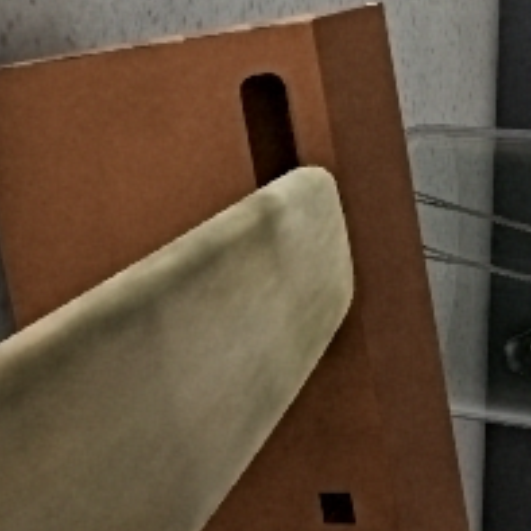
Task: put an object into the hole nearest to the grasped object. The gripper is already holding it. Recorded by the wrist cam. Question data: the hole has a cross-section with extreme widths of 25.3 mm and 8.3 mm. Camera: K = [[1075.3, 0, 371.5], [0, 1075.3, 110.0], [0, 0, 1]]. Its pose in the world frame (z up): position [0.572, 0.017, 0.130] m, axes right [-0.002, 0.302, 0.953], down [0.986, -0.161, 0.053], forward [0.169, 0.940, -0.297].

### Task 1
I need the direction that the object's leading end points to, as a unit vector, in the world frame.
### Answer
[0.05, 0.99, -0.11]
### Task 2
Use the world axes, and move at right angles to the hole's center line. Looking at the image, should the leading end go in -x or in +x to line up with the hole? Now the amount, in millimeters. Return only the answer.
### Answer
-x, 8.1 mm
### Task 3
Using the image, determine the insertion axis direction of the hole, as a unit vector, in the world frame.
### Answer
[0.00, 1.00, 0.00]
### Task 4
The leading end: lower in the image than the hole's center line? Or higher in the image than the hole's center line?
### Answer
Lower
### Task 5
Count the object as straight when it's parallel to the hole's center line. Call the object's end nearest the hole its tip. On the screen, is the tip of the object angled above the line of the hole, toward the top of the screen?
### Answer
No
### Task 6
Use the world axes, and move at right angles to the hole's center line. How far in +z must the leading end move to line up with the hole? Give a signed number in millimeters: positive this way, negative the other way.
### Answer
-16.1
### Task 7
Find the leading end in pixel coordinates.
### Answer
[331, 229]
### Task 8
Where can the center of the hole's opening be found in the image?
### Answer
[272, 148]
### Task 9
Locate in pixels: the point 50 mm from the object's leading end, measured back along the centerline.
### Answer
[223, 334]
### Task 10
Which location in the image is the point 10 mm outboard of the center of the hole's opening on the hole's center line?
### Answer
[248, 161]
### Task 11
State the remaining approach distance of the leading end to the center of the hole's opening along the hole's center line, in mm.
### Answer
16.0 mm
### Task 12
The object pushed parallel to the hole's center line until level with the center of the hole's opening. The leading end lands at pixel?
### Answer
[364, 203]
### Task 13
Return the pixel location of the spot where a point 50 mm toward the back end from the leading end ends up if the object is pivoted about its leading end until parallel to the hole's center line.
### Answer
[173, 355]
